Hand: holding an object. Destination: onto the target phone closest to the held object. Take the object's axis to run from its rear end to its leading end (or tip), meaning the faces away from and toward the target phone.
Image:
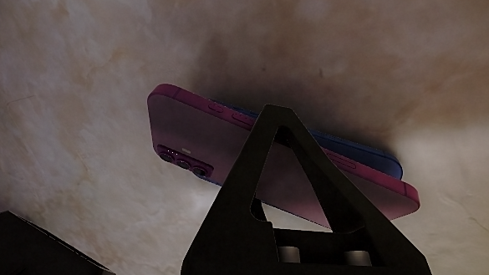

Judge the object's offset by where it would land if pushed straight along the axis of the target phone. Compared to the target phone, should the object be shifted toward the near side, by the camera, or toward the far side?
Toward the far side, 18 mm.
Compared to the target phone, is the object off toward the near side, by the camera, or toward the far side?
Toward the near side, 18 mm.
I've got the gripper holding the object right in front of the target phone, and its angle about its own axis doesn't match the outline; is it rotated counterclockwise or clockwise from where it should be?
It's rotated 13° clockwise from where it should be.
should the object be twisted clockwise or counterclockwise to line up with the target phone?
counterclockwise
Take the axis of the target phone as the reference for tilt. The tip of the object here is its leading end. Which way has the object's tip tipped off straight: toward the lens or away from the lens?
Toward the lens, by 24°.
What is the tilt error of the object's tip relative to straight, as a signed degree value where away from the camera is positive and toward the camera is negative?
-24°
